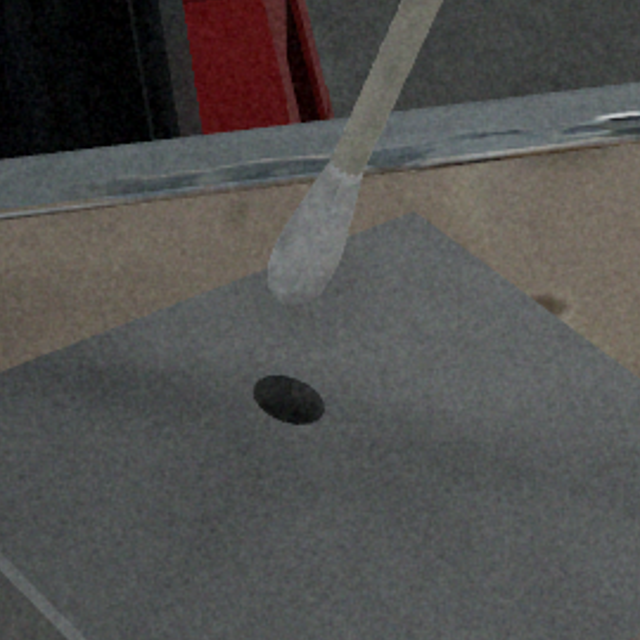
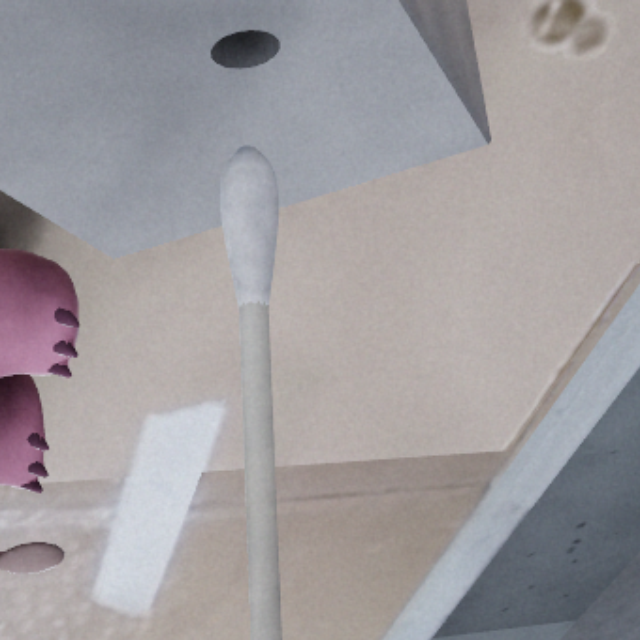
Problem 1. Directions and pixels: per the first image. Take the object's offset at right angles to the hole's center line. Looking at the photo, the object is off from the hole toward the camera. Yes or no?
Yes
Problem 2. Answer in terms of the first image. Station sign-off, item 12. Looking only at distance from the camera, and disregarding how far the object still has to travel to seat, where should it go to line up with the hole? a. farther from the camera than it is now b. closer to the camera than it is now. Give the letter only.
a
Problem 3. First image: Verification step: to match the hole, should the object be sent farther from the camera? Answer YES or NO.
YES
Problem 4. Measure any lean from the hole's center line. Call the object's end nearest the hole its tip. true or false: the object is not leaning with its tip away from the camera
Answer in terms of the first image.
false
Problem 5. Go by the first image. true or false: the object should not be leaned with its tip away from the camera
true
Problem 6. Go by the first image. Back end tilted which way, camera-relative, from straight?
Toward the camera.
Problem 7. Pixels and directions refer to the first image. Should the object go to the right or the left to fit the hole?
It should go to the right.
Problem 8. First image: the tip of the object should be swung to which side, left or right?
right
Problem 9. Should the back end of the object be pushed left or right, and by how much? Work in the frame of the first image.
Left, 3°
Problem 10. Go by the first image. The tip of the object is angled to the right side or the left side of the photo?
It is angled to the left side.
